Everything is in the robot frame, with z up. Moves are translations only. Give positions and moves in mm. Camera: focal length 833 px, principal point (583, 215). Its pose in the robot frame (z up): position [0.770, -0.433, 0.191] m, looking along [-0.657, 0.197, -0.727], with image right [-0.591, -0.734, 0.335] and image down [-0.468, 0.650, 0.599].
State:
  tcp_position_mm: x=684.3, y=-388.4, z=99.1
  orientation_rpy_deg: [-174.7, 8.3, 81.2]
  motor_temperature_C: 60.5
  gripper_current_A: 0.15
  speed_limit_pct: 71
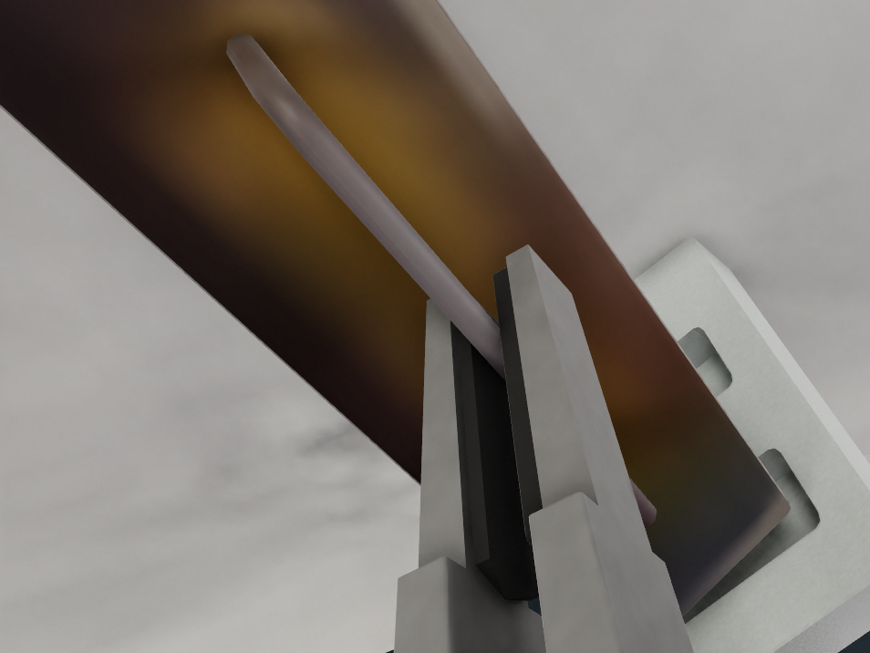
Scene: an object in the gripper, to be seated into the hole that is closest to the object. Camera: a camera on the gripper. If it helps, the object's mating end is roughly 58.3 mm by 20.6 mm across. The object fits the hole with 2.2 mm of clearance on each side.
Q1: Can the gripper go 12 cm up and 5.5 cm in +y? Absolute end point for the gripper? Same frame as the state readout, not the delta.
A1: x=684.3, y=-333.4, z=219.1

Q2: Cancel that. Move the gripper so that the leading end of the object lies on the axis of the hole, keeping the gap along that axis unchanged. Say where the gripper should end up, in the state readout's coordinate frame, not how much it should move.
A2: x=684.3, y=-390.4, z=93.1
